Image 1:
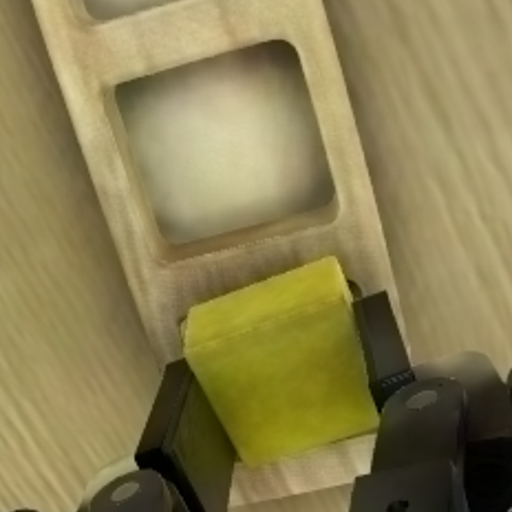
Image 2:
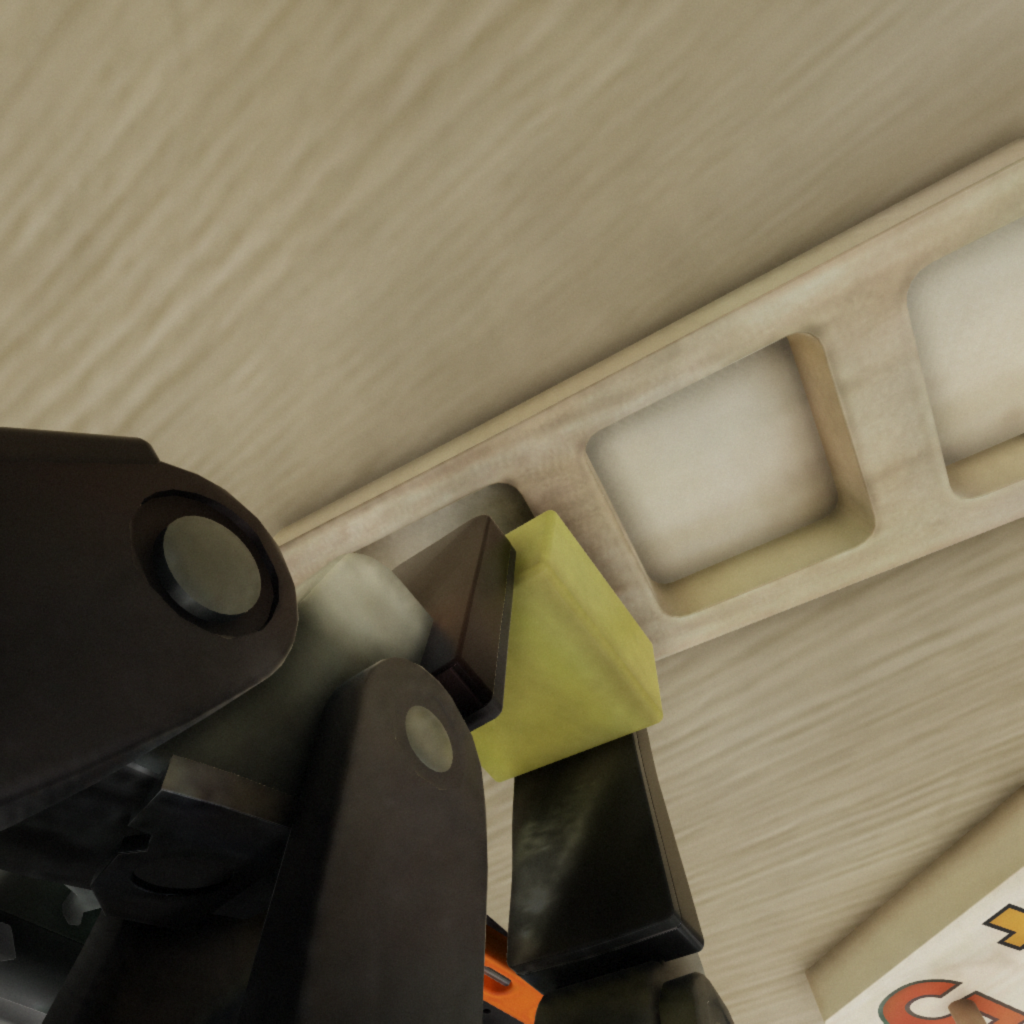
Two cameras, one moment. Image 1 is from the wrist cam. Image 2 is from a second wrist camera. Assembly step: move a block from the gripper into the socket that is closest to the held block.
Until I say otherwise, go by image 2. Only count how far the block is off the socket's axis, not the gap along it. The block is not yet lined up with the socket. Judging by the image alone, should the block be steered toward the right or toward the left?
Toward the left
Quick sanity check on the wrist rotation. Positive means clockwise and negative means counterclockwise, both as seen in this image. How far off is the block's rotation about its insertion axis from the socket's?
-8°
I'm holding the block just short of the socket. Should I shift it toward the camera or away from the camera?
I should shift it away from the camera.
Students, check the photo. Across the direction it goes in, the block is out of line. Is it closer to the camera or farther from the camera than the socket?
Closer
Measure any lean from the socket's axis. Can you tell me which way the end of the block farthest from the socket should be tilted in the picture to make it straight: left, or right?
Right
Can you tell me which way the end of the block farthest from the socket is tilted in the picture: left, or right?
Left
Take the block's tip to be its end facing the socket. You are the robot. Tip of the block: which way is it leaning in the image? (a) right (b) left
a
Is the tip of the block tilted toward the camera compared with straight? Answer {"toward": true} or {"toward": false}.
{"toward": true}
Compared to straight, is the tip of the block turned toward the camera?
Yes
